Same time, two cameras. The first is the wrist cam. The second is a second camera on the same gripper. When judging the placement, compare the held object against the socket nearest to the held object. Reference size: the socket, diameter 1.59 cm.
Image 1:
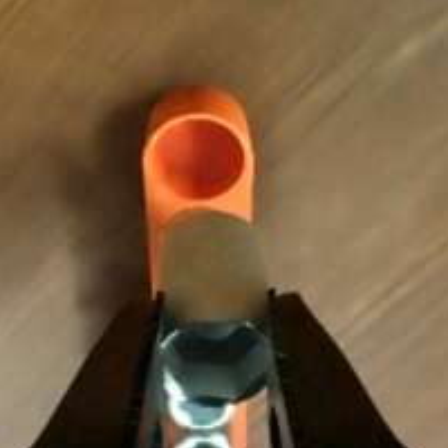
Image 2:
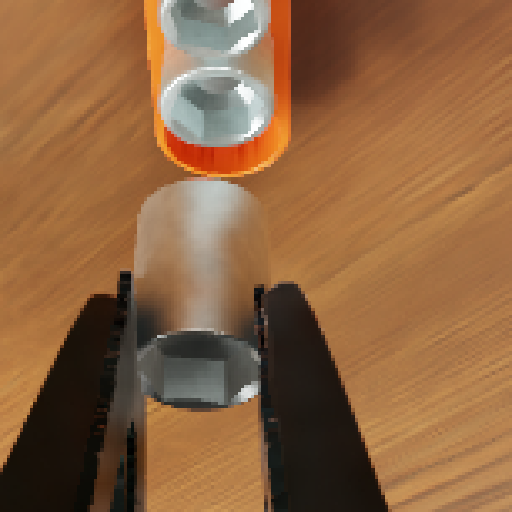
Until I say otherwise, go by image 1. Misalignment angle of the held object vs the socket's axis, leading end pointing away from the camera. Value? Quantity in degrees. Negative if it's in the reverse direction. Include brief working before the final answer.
Leading end at (212, 251)
20 mm back along its center line: (216, 361)
If it were straight, that would be at (216, 357)
The difference has a component of 4.0 px farther from the camera
At about 6.25 px/mm, that's 4.0 / 6.25 = 0.6 mm
Its rear end leans asin(0.6 / 20) = 2° that way, so its leading end points closer to the camera
Answer: -2

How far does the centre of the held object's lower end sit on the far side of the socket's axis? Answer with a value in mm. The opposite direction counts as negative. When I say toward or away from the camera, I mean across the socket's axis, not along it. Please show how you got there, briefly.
Image 1: leading end at (212, 251), socket at (197, 160)
Image 2: leading end at (203, 219), socket at (223, 136)
Let g be the gap along the axis, d the offset away from image 1's camera, and s the offset to the right in image 1
s ≈ 2.2 mm
In image 1 it looks 13.5 mm out along the axis: 0.52 g + 0.85 d - 0.01 s = 13.5
In image 2 it looks 10.1 mm out along the axis: 0.74 g - 0.67 d + 0.02 s = 10.1
Solving: g = 18.0 mm, d = 4.9 mm
Answer: 4.9
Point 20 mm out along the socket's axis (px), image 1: (197, 233)
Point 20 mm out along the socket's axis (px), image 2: (222, 257)
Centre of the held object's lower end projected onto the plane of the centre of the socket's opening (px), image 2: (206, 112)
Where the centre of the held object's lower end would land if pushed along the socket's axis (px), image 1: (210, 184)

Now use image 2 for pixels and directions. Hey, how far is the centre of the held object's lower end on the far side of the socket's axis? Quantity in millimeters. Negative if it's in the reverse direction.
-4.7

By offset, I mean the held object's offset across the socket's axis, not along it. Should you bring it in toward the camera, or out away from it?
Out away from it
